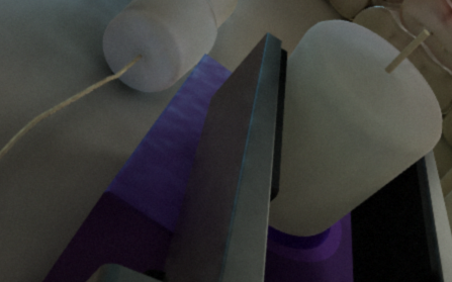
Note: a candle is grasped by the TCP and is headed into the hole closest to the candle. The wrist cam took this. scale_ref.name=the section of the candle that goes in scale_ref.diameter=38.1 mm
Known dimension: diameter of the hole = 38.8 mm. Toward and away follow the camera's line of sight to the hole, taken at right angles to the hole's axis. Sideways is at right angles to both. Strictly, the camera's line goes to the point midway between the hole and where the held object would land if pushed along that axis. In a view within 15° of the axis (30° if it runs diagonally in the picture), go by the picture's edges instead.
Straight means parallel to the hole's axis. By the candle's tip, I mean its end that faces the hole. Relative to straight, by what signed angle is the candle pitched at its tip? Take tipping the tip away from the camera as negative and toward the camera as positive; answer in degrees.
-8°
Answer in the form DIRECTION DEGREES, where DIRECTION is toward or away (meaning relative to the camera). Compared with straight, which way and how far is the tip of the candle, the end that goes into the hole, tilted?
away 8
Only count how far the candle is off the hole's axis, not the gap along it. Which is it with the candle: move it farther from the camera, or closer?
Move it farther from the camera, 1.9 mm.
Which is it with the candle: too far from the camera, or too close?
Too close to the camera, 1.9 mm.
